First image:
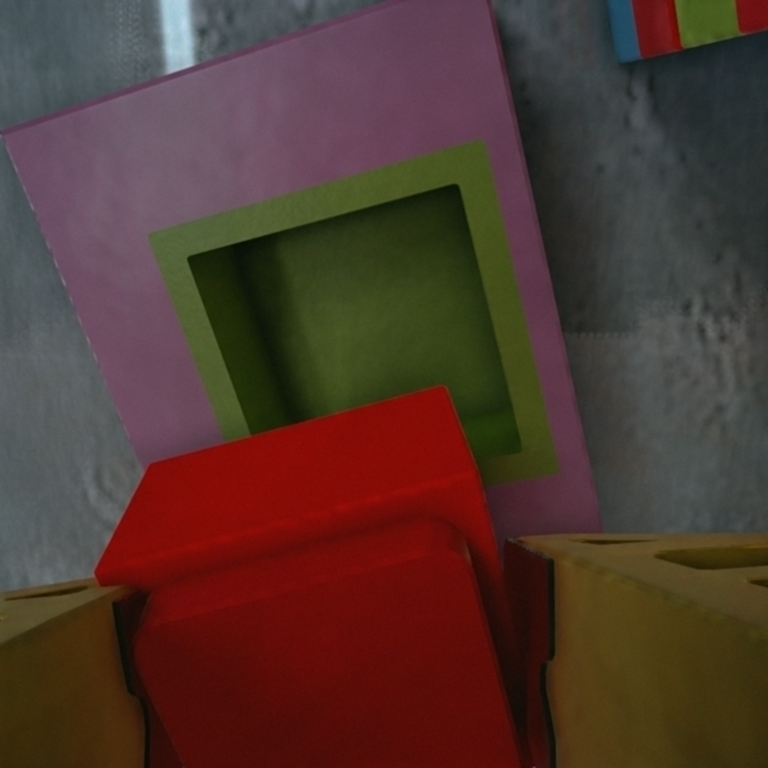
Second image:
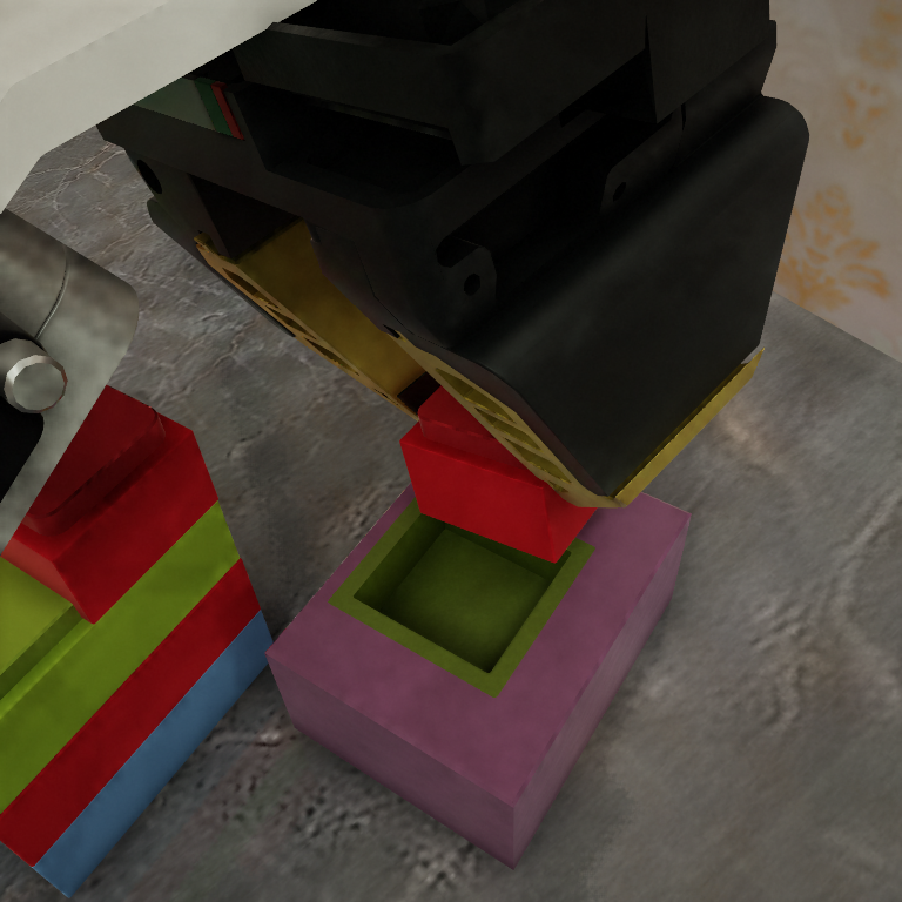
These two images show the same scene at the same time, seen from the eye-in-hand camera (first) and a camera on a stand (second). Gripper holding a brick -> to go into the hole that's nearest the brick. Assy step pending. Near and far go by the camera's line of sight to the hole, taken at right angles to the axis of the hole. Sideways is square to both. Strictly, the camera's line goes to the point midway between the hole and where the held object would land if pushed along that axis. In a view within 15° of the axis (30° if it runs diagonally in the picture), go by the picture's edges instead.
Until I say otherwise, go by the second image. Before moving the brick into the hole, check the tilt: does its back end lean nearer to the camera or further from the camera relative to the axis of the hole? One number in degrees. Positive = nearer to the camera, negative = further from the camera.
-8
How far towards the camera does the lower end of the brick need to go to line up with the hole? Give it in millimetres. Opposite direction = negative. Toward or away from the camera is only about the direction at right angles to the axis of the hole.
+11.9
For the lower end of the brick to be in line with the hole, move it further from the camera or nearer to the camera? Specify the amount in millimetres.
11.9 mm nearer
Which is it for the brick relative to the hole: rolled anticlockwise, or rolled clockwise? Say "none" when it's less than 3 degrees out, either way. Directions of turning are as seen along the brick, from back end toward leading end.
none
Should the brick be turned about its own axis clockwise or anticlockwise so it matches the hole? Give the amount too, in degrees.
1 degree anticlockwise
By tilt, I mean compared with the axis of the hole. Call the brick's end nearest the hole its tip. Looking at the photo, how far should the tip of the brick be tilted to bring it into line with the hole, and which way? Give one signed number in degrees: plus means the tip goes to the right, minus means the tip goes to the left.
-8°
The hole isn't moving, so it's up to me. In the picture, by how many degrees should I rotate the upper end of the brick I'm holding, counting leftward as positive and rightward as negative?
-8°
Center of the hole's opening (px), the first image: [357, 355]
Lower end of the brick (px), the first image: [338, 551]
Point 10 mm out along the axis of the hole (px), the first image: [340, 386]
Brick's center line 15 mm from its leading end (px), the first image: [338, 643]
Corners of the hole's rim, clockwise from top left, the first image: [185, 256], [458, 182], [523, 452], [273, 498]
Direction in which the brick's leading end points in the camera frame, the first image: [-0.06, -0.35, 0.93]
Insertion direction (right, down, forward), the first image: [0.14, -0.36, 0.92]
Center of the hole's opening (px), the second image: [463, 574]
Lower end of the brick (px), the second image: [527, 484]
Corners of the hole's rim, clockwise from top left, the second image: [441, 488], [572, 552], [489, 674], [352, 596]
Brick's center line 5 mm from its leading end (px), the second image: [524, 466]
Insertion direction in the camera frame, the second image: [0.05, 0.65, 0.75]
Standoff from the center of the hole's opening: 13.6 mm
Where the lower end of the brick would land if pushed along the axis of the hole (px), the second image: [526, 525]
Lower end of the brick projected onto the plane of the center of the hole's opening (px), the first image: [359, 490]
